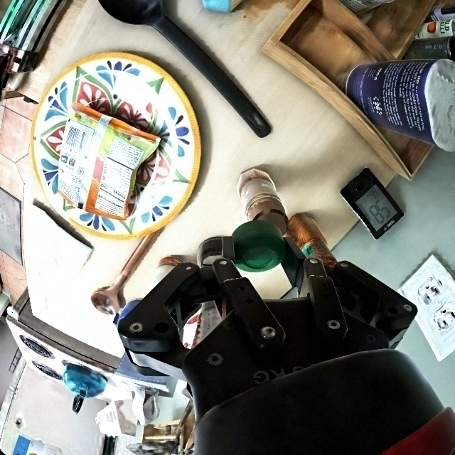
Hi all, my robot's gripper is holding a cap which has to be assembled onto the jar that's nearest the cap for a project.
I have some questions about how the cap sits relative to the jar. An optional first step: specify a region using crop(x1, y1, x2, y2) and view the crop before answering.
crop(180, 180, 300, 300)
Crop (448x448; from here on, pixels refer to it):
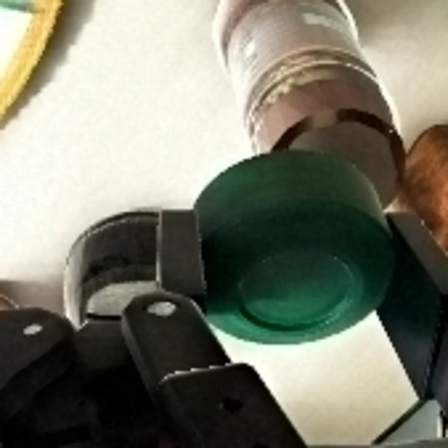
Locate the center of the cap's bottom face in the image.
[285, 224]
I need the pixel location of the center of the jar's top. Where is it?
[336, 175]
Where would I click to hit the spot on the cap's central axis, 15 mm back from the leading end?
[293, 277]
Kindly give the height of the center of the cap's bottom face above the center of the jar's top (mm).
26 mm
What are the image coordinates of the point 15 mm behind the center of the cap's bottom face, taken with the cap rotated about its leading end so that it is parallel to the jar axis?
[296, 268]
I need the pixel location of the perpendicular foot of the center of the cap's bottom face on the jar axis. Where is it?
[359, 240]
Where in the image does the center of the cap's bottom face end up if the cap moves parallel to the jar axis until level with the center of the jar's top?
[269, 160]
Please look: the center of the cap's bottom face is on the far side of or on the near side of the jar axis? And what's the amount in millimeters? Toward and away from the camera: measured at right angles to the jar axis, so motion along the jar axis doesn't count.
near side, 10 mm
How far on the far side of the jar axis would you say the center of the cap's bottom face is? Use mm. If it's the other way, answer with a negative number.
-10
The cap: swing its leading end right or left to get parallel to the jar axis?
left
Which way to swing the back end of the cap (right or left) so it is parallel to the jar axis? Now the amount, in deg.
right, 4°
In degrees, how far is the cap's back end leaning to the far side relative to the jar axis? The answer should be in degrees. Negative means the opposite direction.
+8
